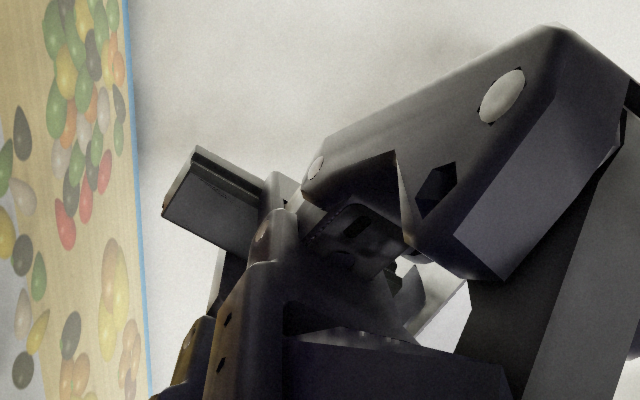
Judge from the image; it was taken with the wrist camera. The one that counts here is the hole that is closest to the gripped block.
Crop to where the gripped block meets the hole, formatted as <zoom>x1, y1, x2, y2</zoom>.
<zoom>140, 20, 520, 400</zoom>
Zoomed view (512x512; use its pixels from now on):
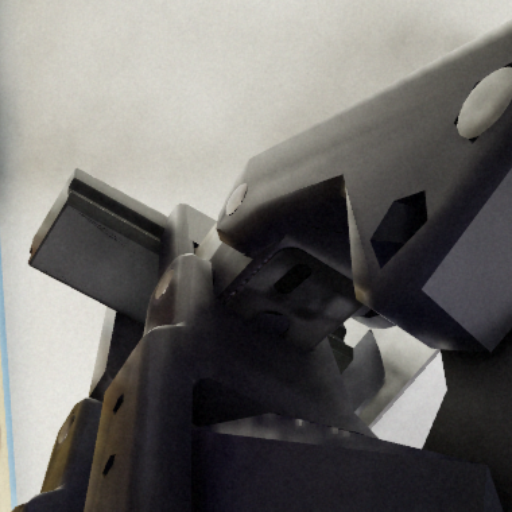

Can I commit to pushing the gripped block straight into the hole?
No. Swing the gripped block's back end 4 degrees up in the image and 8 degrees away from the camera, pivoting on its leading end. Move the gripped block 2 mm down in the image and 9 mm towards the camera. Then slide it straight in.

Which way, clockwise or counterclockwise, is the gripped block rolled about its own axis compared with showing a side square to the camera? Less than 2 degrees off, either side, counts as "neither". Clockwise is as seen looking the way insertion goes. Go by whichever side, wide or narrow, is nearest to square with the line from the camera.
clockwise
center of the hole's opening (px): [348, 387]
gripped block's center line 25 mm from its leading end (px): [233, 314]
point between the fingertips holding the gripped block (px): [182, 275]
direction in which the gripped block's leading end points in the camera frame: [0.82, 0.46, 0.35]
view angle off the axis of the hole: 65 degrees
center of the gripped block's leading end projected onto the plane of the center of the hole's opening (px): [338, 370]
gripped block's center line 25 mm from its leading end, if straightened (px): [232, 305]
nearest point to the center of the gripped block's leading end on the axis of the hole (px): [333, 379]
